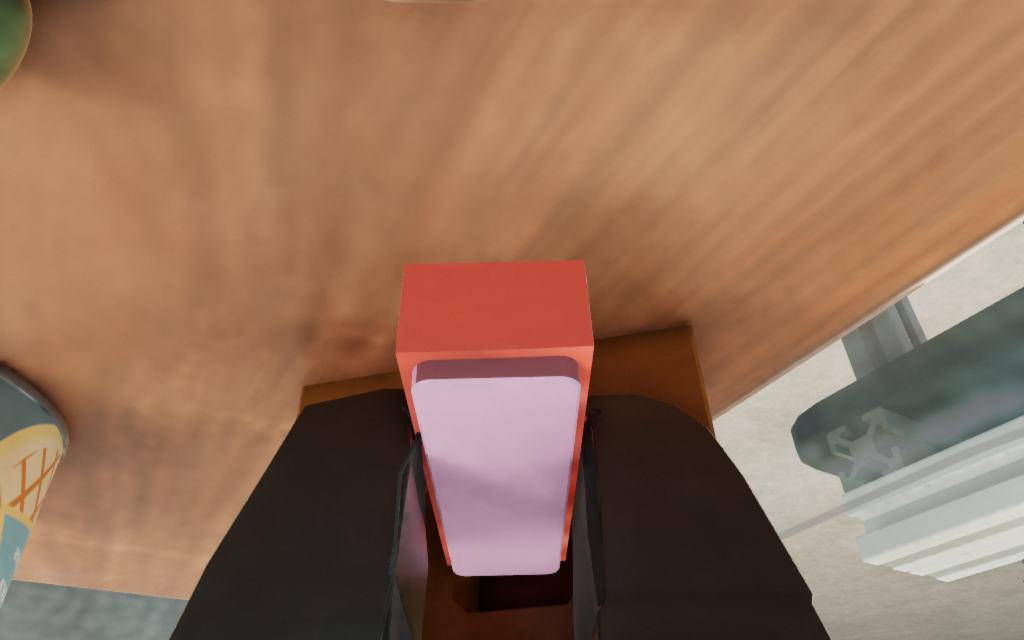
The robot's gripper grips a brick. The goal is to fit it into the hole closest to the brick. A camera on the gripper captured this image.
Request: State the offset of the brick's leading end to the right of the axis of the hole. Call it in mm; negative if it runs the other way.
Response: -0.1
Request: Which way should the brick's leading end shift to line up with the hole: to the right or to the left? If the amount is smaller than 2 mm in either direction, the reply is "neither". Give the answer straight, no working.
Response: neither
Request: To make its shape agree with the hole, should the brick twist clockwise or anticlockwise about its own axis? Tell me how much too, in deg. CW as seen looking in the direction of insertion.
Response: 0°
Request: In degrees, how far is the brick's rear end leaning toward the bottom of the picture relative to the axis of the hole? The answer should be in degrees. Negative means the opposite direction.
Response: -1
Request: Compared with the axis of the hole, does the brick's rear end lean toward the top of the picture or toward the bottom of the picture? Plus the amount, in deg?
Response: 1° up
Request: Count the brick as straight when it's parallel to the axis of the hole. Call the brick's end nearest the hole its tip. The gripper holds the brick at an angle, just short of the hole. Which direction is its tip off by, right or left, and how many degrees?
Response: Left, 13 degrees
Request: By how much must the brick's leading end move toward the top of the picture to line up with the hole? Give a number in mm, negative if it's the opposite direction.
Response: -2.2
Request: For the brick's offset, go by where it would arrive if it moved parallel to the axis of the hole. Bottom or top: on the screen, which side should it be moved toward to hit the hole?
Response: bottom
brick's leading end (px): (506, 535)
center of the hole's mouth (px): (512, 559)
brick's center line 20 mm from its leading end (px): (502, 468)
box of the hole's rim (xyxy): [451, 506, 577, 614]
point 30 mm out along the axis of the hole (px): (441, 465)
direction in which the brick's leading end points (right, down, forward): [0.01, 0.62, 0.79]
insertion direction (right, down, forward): [0.25, 0.59, 0.77]
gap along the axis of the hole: 3.1 mm
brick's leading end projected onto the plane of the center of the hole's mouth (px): (511, 543)
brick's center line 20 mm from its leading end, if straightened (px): (461, 473)
